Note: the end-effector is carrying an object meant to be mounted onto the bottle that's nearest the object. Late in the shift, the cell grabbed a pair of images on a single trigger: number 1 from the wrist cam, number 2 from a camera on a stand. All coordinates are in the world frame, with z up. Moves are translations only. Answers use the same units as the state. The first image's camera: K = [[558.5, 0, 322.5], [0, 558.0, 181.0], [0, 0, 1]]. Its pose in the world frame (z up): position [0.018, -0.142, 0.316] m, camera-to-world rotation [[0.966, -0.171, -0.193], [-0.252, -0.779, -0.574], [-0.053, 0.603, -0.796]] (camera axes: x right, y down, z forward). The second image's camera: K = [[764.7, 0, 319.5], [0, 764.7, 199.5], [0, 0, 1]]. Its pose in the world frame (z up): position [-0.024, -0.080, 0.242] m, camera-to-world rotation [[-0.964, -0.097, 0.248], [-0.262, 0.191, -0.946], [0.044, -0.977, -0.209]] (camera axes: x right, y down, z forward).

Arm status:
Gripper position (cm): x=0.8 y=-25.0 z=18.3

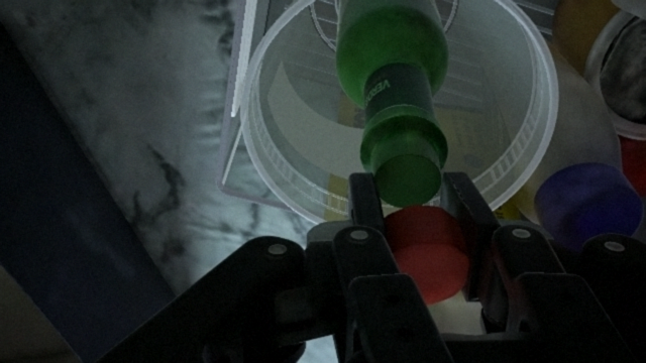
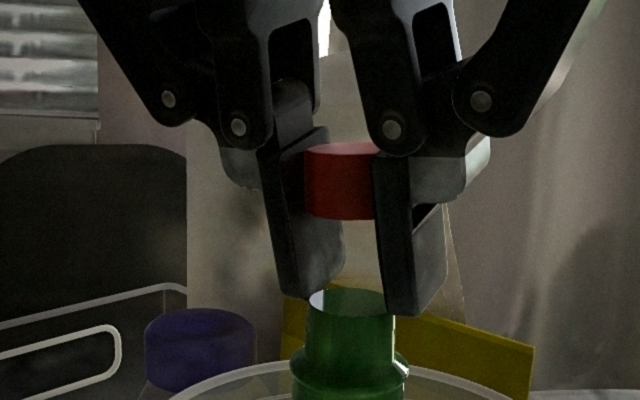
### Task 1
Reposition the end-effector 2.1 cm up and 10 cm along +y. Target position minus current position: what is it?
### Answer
x=0.0 y=10.0 z=2.1
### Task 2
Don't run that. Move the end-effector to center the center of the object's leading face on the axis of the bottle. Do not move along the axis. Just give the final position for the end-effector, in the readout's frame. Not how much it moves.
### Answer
x=0.7 y=-24.7 z=18.3
